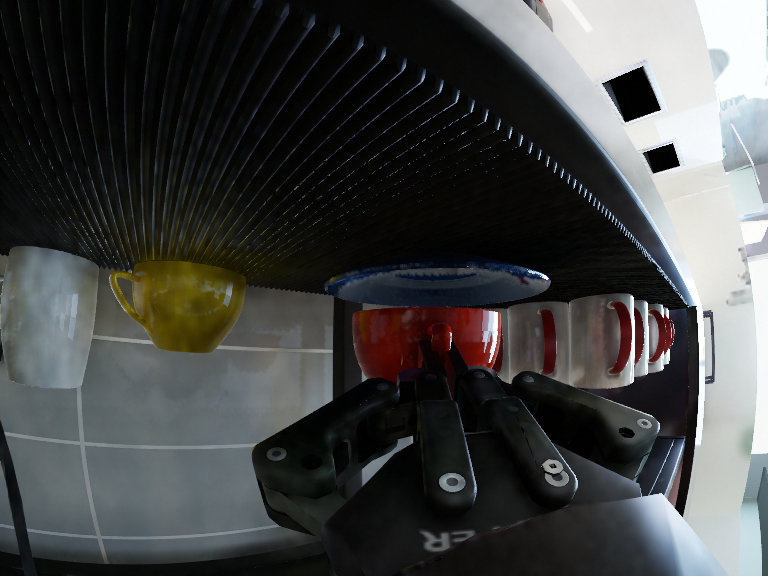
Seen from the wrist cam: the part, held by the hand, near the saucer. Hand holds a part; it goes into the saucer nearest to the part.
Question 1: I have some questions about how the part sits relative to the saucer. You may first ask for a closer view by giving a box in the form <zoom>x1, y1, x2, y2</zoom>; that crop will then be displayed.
<zoom>100, 106, 570, 576</zoom>
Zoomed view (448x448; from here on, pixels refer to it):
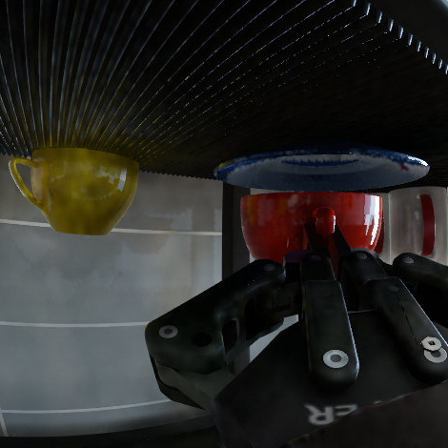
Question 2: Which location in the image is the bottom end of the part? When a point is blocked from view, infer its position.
(311, 198)
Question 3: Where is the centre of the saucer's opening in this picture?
(319, 177)
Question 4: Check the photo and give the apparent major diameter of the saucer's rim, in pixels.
200 px
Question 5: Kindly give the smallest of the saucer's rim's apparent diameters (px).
34 px
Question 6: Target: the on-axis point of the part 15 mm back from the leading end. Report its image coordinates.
(311, 221)
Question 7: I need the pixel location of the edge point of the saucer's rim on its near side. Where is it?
(320, 154)
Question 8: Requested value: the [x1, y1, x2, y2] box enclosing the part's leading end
[241, 190, 381, 204]
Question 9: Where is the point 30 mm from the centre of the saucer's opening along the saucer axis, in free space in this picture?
(320, 221)
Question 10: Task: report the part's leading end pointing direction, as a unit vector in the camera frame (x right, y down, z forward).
[0.01, -0.99, 0.17]
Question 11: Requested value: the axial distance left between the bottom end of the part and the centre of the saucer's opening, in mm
14.5 mm
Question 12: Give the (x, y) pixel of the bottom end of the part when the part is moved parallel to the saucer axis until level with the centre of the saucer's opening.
(311, 177)
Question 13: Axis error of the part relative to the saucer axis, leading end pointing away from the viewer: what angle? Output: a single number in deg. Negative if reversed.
0
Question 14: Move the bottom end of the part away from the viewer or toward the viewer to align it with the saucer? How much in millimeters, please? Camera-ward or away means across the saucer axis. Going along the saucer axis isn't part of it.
Hard to tell from this view: probably between 16.0 mm toward and 2.0 mm away. A closer look or another angle would help.
